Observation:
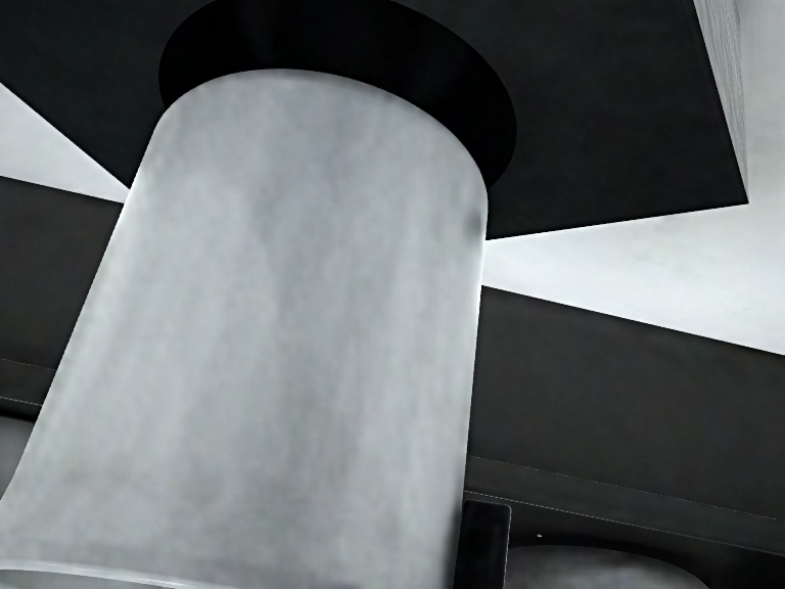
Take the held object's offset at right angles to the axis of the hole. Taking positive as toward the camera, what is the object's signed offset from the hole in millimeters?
-3.0 mm

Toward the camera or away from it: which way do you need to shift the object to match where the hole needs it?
Toward

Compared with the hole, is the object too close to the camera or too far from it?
Too far
